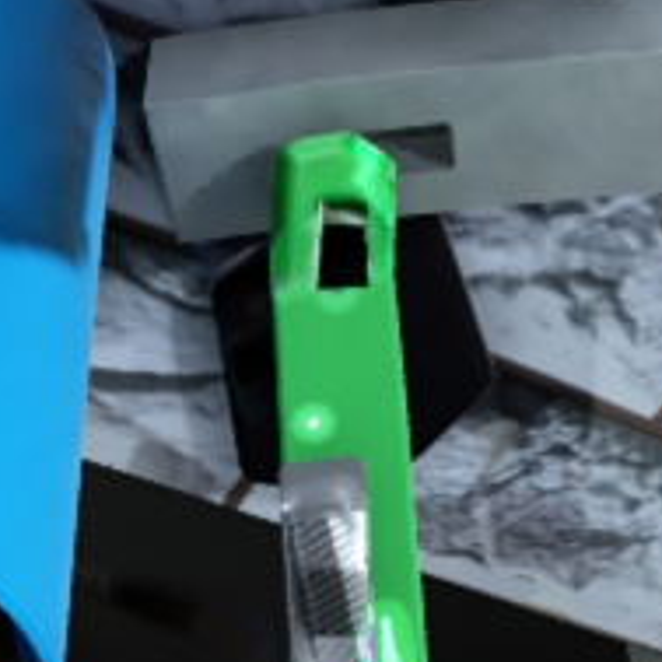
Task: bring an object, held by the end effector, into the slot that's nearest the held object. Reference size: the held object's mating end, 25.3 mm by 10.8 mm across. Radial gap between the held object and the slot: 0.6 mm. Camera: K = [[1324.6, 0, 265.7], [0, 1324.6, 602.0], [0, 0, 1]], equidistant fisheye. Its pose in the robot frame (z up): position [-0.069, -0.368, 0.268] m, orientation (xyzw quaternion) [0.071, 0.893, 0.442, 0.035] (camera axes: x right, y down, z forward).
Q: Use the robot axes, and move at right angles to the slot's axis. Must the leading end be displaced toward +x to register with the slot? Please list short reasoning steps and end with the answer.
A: Move to the right ≈ 12.7 mm, along [-1.00, 0.03, 0.00]
Move away from the viewer ≈ 5.5 mm, along [0.03, 1.00, 0.00]
x: 12.7 × -1.0 + 5.5 × 0.03 = -12.5 mm
So: no
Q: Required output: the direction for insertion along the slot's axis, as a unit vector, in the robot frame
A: [0.00, 0.00, -1.00]
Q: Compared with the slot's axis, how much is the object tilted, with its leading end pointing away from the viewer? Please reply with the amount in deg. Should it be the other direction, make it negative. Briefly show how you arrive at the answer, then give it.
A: Leading end at [329, 142]
50 mm back along its center line: [339, 359]
If it were straight, that would be at [339, 293]
The difference has a component of 79.9 px away from the viewer
At about 4.06 px/mm, that's 79.9 / 4.06 = 19.7 mm
Its rear end leans asin(19.7 / 50) = 23° that way, so its leading end points toward the viewer
So: -23
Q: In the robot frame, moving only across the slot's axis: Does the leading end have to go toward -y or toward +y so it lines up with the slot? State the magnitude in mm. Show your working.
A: Move to the right ≈ 12.7 mm, along [-1.00, 0.03, 0.00]
Move away from the viewer ≈ 5.5 mm, along [0.03, 1.00, 0.00]
y: 12.7 × 0.03 + 5.5 × 1.0 = 5.9 mm
So: 5.9 mm +y
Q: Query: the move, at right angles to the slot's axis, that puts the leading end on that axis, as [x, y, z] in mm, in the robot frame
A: [-12.5, 5.9, 0.0]
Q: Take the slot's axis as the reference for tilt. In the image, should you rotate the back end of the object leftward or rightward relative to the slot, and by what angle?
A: Rightward, 2°
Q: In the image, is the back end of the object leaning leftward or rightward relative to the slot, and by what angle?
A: Leftward, 2°
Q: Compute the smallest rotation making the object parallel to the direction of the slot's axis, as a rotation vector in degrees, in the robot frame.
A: [23, -2, 0]
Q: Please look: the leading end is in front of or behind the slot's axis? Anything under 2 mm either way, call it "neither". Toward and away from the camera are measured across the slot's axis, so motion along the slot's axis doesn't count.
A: in front
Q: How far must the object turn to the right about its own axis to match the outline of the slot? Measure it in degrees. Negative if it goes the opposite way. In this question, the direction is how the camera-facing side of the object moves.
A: -6
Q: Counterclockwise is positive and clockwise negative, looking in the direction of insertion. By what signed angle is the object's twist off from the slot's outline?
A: -6°
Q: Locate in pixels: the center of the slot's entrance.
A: [391, 152]
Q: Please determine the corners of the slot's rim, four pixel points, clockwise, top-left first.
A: [325, 136], [452, 122], [455, 168], [332, 182]
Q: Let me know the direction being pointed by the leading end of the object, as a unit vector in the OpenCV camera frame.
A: [-0.02, -0.97, 0.24]
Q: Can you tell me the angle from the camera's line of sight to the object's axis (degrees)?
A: 56
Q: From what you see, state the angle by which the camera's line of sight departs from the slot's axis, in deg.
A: 34
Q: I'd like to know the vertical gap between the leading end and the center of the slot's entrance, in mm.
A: 2.6
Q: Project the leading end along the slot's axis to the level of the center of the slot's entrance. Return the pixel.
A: [329, 136]
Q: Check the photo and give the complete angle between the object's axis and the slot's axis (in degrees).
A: 23
